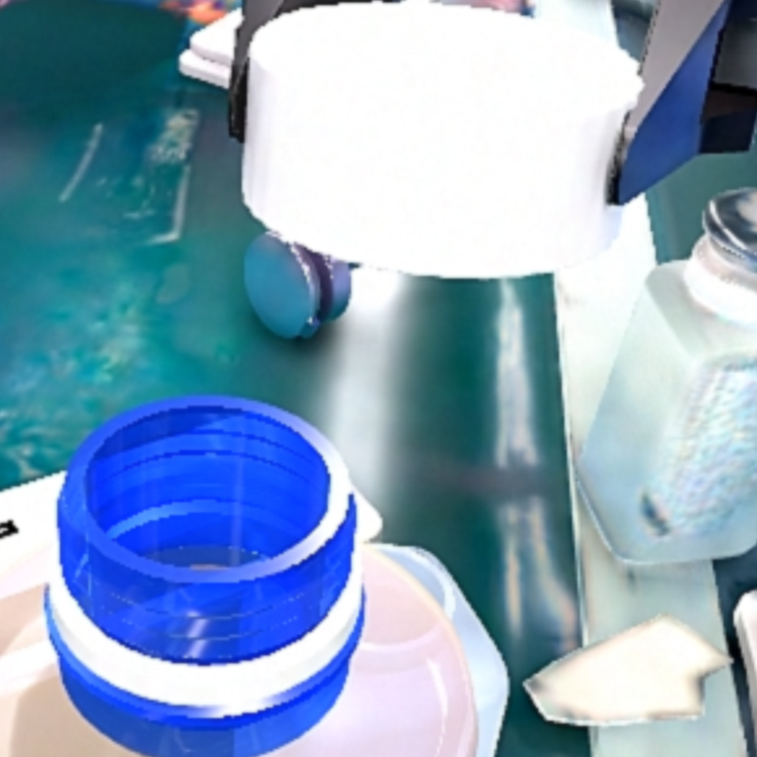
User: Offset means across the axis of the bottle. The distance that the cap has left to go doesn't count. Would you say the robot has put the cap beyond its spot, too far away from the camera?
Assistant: Yes

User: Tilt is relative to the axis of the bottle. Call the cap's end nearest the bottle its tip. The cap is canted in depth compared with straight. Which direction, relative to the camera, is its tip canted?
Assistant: Toward the camera

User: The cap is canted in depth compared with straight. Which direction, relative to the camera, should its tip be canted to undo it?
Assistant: Away from the camera

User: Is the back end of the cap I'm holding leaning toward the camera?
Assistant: No.

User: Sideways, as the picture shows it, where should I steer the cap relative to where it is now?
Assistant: Further left

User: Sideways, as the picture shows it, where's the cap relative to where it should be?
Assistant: Too far right

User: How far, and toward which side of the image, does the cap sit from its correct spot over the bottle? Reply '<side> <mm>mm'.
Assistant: right 20mm
